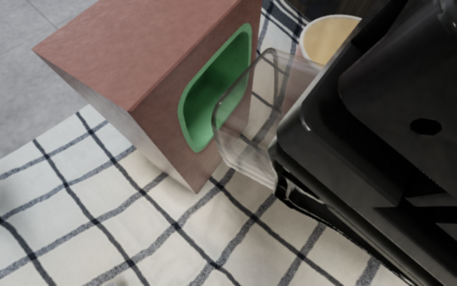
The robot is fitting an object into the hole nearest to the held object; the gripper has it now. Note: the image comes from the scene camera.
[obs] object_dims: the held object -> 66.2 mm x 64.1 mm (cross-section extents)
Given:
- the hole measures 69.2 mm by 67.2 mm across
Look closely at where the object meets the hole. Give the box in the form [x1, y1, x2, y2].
[150, 0, 350, 200]
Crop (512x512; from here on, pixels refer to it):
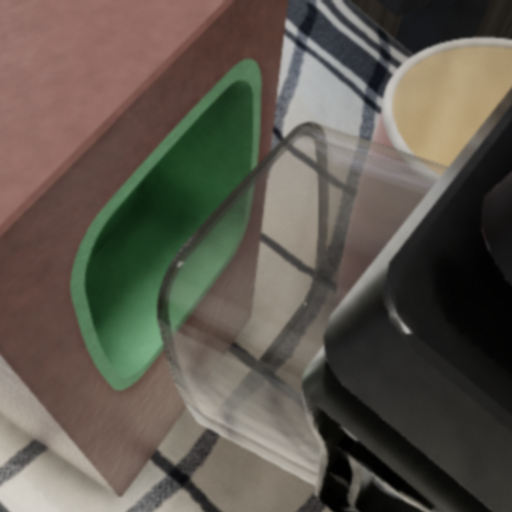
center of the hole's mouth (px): [182, 246]
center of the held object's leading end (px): [254, 286]
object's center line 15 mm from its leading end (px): [307, 309]
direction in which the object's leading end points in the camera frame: [-0.78, -0.43, 0.45]
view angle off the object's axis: 65 degrees
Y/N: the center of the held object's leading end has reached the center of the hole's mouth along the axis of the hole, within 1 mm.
no
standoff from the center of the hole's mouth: 23 mm
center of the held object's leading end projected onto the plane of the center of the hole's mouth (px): [180, 246]
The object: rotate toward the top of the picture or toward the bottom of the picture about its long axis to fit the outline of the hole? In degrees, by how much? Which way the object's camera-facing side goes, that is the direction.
down, 3 degrees
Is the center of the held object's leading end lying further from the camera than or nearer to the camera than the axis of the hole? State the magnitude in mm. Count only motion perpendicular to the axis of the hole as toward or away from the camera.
nearer, 1 mm
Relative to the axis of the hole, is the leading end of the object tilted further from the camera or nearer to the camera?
further
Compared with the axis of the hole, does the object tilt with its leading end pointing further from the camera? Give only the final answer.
yes
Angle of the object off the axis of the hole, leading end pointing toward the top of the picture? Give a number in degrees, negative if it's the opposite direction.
-4
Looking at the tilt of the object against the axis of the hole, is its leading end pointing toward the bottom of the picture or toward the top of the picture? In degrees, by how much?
down, 4 degrees
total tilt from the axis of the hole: 12 degrees
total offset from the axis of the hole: 1 mm
